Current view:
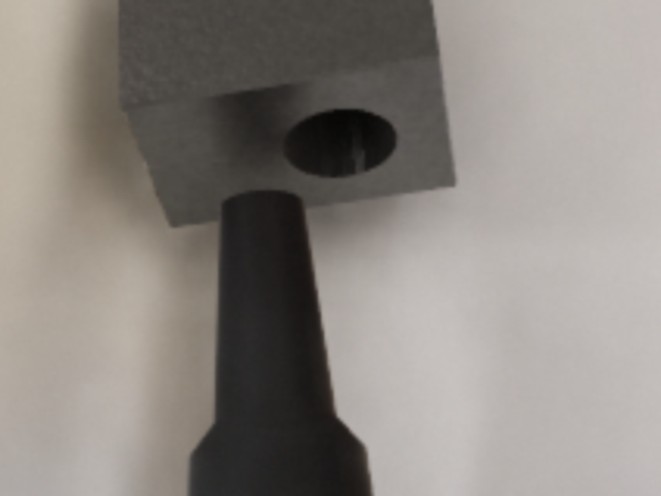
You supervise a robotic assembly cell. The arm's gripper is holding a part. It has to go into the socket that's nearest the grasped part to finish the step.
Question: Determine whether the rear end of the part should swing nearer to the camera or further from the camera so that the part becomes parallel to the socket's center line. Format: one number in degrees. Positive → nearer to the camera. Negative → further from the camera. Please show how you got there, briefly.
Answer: If it were straight, the part would be seen about 56° from end-on
It's seen about 69° from end-on
Its rear end leans 69 - 56 = 13° further from the camera, so its leading end points nearer to the camera
=> +13
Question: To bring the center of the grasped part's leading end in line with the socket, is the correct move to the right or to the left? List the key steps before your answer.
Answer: Leading end at (261, 205), socket at (339, 144)
Gap along the axis ≈ 5.9 mm
Pushed straight in, it lands at (259, 164)
Its miss has a component of 82.3 px to the left
Scale that way ≈ 8.41 px/mm
Offset = 82.3 / 8.41 = 9.8 mm
=> right
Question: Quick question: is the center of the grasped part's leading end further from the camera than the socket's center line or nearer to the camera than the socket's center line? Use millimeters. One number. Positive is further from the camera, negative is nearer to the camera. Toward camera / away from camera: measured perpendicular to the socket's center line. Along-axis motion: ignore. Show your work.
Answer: Leading end at (261, 205), socket at (339, 144)
Gap along the axis ≈ 5.9 mm
Pushed straight in, it lands at (259, 164)
Its miss has a component of 13.6 px further from the camera
Scale that way ≈ 4.93 px/mm
Offset = 13.6 / 4.93 = 2.8 mm
=> +2.8
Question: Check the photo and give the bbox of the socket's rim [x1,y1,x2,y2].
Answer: [282, 109, 397, 177]
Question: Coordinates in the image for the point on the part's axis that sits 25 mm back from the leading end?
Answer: (274, 411)
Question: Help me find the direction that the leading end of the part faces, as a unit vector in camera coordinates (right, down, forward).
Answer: [-0.04, -0.94, 0.33]
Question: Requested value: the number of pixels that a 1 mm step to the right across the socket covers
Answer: 8.5
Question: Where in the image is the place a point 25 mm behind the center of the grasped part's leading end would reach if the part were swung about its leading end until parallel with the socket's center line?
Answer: (274, 393)
